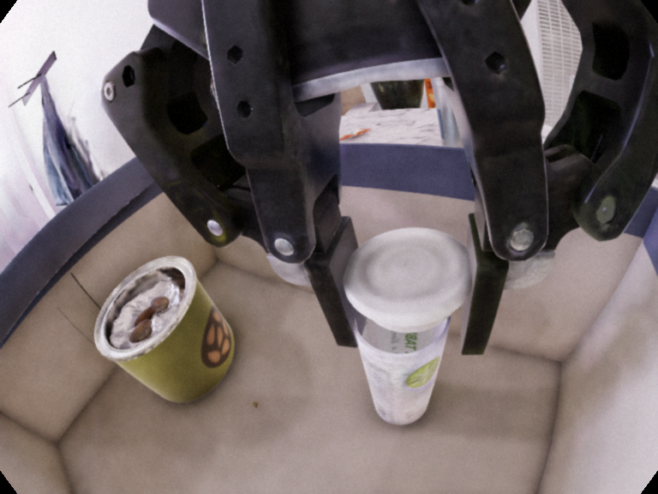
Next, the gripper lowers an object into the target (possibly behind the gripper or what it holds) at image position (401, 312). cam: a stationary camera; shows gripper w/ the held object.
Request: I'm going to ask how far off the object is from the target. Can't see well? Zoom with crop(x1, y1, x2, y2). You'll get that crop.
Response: crop(310, 180, 530, 400)
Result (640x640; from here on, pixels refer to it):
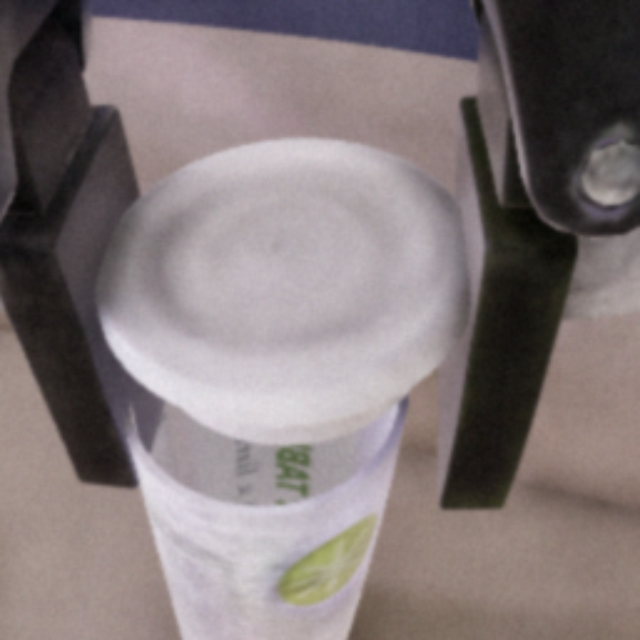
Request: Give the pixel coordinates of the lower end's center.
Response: (292, 329)
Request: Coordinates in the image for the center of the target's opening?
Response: (264, 386)
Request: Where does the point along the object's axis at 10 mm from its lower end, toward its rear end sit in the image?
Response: (285, 253)
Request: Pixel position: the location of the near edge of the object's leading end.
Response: (294, 445)
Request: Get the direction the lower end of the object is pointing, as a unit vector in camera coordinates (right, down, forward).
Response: [0.26, 0.79, 0.56]
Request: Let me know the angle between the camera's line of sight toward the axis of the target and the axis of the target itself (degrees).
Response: 36°
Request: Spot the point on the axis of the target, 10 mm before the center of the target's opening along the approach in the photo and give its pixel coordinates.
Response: (262, 322)
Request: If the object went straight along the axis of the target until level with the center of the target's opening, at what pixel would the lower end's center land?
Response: (291, 369)
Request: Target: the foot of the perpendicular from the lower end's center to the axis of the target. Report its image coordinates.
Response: (263, 347)
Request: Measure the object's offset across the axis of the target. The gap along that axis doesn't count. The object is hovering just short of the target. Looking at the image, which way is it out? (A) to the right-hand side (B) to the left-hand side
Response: A
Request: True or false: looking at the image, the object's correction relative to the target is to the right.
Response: False
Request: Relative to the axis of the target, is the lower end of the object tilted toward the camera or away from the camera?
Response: Toward
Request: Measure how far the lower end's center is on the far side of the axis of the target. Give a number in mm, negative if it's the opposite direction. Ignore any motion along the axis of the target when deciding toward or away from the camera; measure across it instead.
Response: +2.1
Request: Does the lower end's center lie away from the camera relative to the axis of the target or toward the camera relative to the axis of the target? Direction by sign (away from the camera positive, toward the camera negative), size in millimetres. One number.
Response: +2.1
